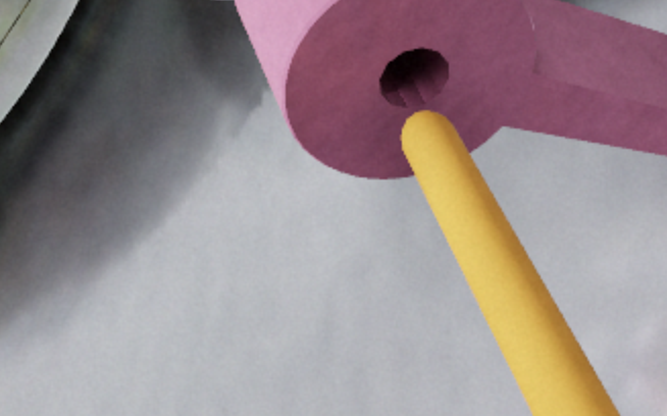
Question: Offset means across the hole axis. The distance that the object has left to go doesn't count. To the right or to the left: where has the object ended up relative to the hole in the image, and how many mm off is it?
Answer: To the left, 2.0 mm
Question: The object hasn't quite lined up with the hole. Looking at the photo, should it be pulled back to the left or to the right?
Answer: It should be pulled back to the right.
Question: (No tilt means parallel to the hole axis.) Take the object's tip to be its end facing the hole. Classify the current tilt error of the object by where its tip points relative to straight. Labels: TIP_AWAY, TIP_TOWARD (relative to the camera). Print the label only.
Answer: TIP_AWAY
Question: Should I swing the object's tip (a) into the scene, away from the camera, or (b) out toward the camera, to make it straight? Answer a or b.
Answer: b
